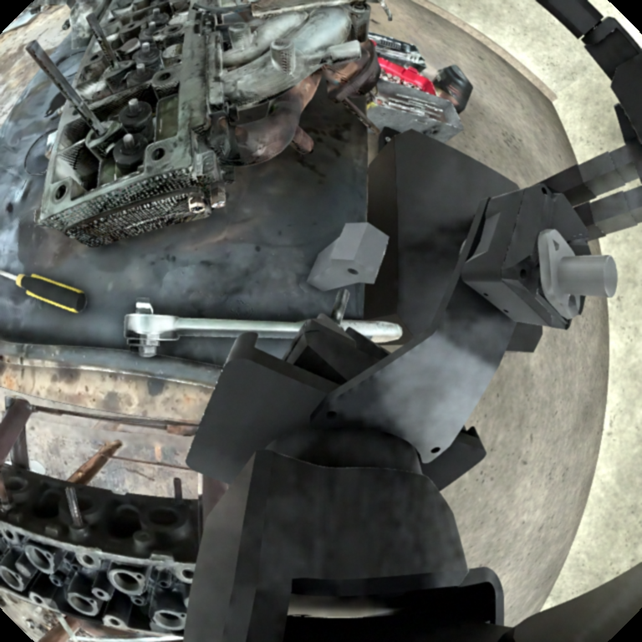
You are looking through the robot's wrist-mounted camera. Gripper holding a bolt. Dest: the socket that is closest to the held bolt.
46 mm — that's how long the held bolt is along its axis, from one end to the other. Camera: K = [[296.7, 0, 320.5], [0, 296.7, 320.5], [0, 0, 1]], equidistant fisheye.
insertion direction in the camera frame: [0.37, -0.91, 0.20]
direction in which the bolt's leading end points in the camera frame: [0.26, -0.75, 0.60]
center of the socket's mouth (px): (352, 271)

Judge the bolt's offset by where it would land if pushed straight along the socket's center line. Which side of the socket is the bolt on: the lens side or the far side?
the lens side
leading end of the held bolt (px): (344, 292)
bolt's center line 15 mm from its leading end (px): (339, 308)
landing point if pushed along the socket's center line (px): (353, 269)

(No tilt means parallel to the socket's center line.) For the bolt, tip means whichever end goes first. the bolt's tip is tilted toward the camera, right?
no
